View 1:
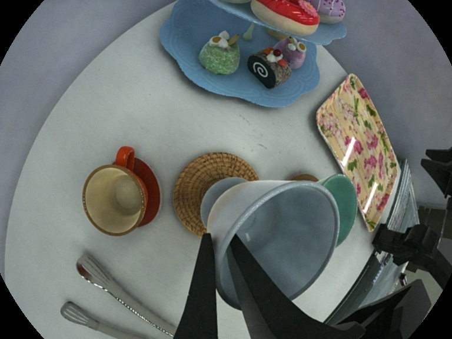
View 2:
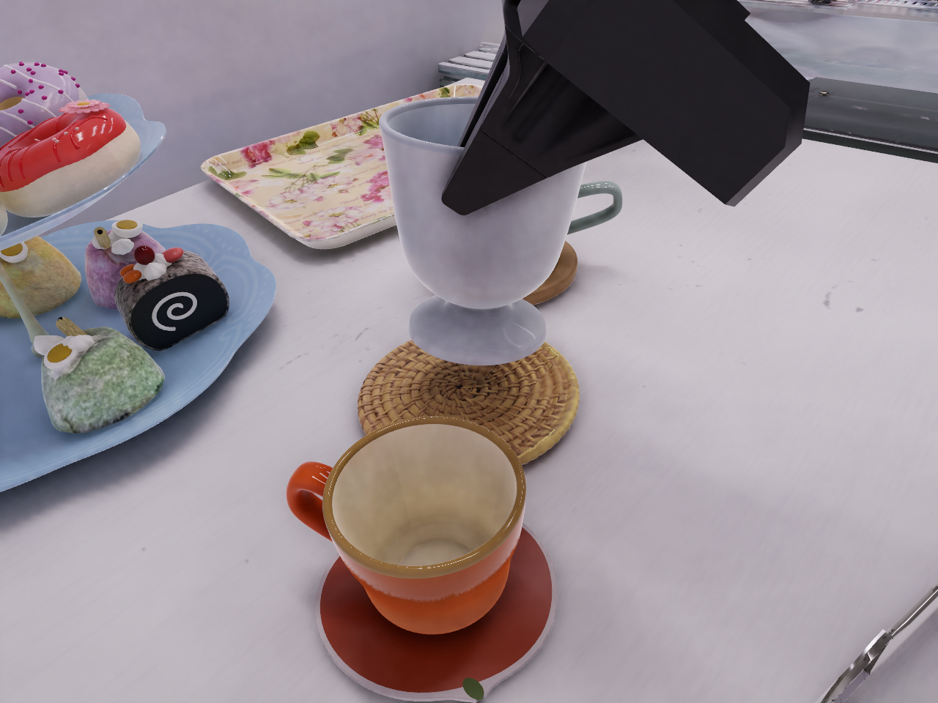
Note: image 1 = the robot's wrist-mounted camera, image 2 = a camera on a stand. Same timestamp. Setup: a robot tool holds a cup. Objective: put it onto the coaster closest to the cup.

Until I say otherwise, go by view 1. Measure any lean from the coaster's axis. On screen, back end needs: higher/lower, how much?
Higher, 6°
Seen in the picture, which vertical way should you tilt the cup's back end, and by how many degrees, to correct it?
Up, 6°
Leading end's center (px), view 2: [477, 327]
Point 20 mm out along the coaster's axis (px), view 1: [223, 201]
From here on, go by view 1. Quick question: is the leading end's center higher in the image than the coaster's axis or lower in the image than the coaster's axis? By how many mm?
Lower, 6 mm
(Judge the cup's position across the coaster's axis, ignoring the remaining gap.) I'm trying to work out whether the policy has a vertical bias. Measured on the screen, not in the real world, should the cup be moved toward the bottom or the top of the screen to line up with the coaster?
Top
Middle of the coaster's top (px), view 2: [467, 387]
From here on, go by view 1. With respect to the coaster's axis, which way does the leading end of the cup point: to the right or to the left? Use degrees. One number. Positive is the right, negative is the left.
-5
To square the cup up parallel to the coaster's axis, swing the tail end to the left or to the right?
Left
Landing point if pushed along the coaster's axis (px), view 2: [481, 378]
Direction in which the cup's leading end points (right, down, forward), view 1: [-0.31, -0.08, 0.95]
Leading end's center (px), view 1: [232, 209]
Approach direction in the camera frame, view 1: [-0.22, 0.02, 0.98]
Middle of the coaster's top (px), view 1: [220, 198]
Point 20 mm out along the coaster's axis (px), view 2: [464, 355]
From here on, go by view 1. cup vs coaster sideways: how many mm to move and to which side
7 mm, left
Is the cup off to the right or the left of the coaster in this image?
The right
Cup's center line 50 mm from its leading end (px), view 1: [255, 228]
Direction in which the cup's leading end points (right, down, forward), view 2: [-0.03, 0.84, 0.54]
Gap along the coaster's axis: 31 mm
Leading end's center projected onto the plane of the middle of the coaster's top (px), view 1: [225, 203]
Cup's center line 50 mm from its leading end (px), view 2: [482, 227]
